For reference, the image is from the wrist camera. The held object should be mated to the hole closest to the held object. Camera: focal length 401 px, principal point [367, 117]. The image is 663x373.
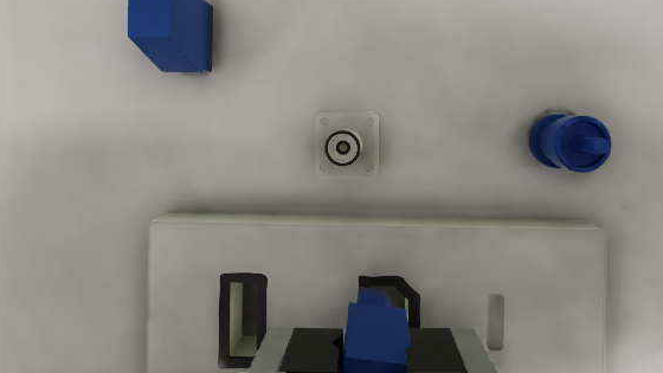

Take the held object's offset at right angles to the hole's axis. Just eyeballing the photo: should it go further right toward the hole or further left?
It should go further right.

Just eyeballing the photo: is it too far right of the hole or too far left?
It's too far left.

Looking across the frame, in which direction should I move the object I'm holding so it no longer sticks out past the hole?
To the right.

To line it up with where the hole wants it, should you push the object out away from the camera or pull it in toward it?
Push out

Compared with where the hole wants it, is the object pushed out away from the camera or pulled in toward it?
Pulled in

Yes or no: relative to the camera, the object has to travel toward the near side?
No

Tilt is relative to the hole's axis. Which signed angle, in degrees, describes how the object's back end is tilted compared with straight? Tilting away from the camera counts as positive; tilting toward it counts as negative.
+8°

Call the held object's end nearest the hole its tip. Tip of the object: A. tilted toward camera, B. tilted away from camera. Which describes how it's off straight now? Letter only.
A

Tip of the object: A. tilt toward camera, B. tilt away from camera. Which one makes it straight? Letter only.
B
